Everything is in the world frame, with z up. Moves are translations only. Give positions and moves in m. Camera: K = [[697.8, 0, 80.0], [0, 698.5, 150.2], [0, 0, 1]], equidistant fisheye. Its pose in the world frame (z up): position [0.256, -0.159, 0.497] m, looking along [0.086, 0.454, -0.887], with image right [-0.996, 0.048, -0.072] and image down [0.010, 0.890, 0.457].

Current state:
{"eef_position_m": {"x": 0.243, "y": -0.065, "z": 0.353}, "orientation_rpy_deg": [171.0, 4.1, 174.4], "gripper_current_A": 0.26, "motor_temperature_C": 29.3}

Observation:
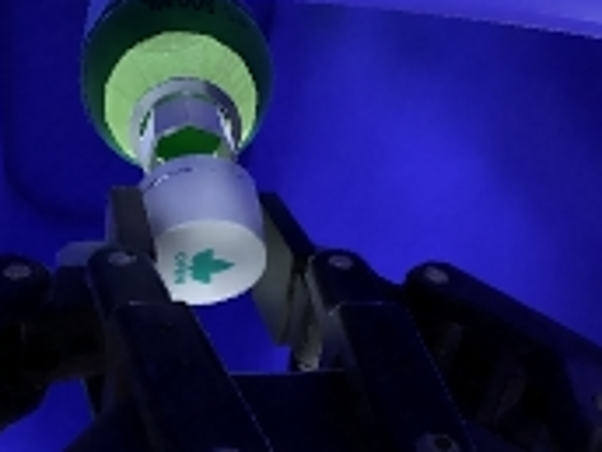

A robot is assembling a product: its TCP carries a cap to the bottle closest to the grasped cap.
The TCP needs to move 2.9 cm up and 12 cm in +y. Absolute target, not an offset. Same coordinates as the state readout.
{"x": 0.243, "y": 0.055, "z": 0.382}
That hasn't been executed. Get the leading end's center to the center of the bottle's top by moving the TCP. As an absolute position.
{"x": 0.243, "y": -0.067, "z": 0.339}
